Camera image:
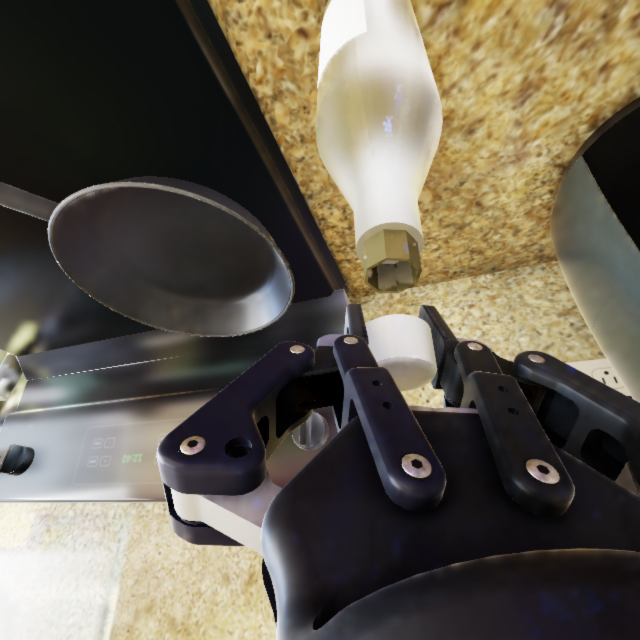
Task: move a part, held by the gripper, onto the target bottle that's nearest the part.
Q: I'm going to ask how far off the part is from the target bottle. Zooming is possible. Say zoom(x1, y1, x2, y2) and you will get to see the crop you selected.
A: zoom(300, 240, 480, 420)
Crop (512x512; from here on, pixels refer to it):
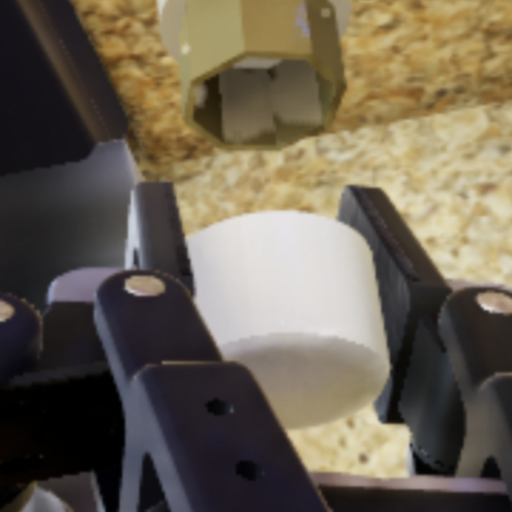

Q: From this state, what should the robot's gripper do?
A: Swing the part's rear end 4° to the far side, pivoting on its leading end. Shift the part 1.7 mm right and 12.1 mm to the near side. Then slide it straight on.

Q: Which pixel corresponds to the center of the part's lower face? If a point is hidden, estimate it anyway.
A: (267, 272)

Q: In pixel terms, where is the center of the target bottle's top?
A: (262, 104)

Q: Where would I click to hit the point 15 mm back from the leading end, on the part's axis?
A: (277, 359)

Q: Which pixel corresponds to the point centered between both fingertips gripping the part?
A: (249, 233)

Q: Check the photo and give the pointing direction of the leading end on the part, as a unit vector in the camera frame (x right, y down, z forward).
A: [0.03, -0.80, 0.59]

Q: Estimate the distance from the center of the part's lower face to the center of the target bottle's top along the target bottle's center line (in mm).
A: 22.8 mm

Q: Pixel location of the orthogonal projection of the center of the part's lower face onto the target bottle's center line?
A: (275, 229)

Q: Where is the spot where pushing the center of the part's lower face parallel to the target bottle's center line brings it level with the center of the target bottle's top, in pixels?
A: (256, 152)

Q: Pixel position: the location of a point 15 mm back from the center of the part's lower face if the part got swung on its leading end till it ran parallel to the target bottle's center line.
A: (276, 362)

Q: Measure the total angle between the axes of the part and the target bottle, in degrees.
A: 4°
